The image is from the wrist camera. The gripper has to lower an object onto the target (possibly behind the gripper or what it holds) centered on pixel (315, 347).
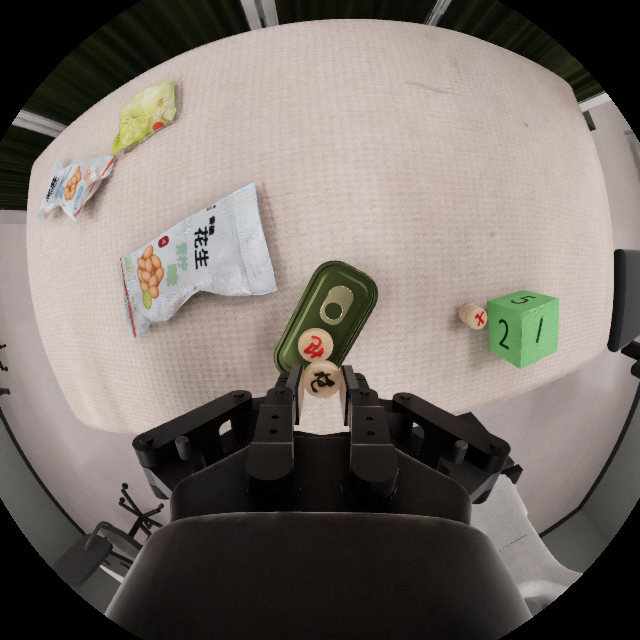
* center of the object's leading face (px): (322, 376)
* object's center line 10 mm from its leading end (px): (322, 382)
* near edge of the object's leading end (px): (322, 359)
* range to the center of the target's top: 17.4 cm
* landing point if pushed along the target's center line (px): (322, 367)
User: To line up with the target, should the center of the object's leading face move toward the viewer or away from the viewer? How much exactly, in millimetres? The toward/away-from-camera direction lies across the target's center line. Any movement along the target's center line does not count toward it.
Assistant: toward, 14.3 mm
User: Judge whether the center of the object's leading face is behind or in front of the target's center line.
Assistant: behind
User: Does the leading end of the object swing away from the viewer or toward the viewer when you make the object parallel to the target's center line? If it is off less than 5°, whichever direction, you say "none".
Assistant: none
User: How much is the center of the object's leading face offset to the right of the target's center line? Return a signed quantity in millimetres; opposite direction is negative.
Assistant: 5.3
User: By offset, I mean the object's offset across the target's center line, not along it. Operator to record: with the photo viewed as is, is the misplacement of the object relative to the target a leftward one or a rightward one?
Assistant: Rightward
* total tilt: 2°
